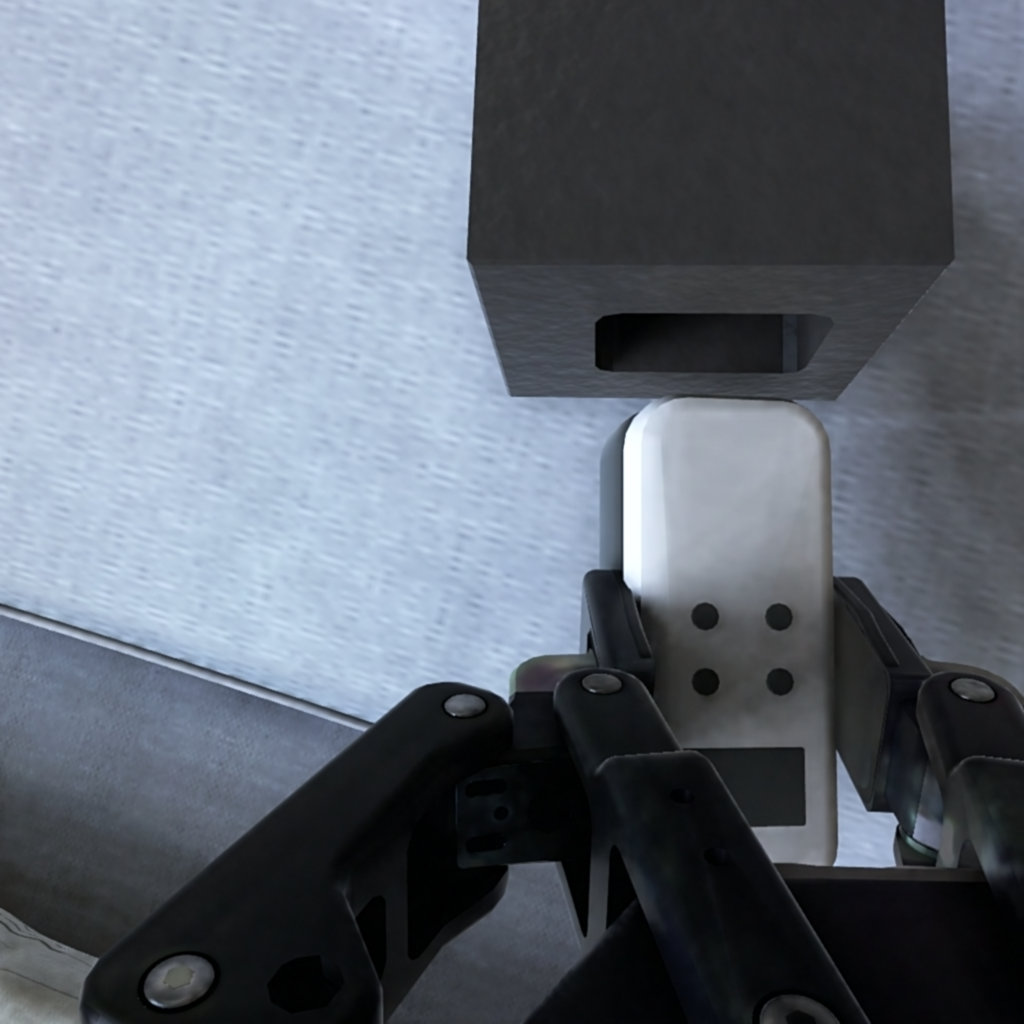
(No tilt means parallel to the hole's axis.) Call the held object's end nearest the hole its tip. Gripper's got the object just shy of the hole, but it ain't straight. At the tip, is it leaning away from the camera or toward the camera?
Toward
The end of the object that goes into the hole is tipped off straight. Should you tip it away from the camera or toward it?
away
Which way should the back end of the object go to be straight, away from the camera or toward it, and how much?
Toward the camera, 4.6 degrees.
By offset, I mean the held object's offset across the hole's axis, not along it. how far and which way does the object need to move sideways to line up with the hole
0.6 mm left
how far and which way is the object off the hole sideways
0.6 mm right
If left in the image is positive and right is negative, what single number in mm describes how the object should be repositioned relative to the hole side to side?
+0.6 mm
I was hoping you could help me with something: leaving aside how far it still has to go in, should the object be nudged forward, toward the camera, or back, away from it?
forward
